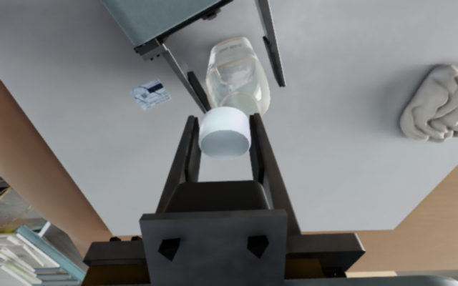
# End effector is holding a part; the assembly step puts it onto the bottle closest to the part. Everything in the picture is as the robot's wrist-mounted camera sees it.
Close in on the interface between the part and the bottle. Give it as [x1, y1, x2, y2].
[160, 50, 300, 190]
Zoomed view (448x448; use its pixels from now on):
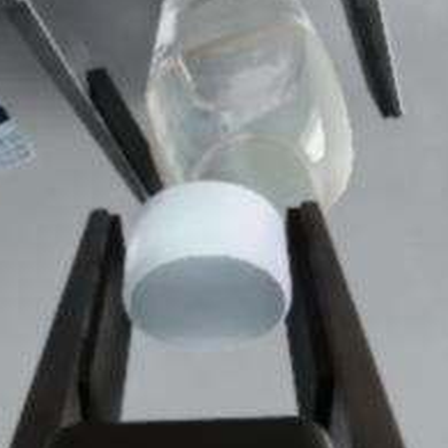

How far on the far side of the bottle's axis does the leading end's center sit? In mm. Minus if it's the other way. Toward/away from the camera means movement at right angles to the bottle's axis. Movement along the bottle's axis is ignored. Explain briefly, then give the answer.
Leading end at (207, 240), bottle at (260, 236)
Gap along the axis ≈ 9.4 mm
Pushed straight on, it lands at (206, 220)
Its miss has a component of 20.3 px nearer to the camera
Scale that way ≈ 3.33 px/mm
Offset = 20.3 / 3.33 = 6.1 mm
Answer: -6.1

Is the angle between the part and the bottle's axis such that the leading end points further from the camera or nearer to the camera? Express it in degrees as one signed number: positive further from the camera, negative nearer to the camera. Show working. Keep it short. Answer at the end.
Leading end at (207, 240)
20 mm back along its center line: (207, 305)
If it were straight, that would be at (207, 291)
The difference has a component of 15.9 px further from the camera
At about 3.59 px/mm, that's 15.9 / 3.59 = 4.4 mm
Its back end leans asin(4.4 / 20) = 13° that way, so its leading end points nearer to the camera
Answer: -13
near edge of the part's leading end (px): (199, 181)
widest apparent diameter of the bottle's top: 128 px
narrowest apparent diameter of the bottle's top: 107 px
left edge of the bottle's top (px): (195, 241)
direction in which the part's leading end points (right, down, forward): [-0.02, -0.78, 0.63]
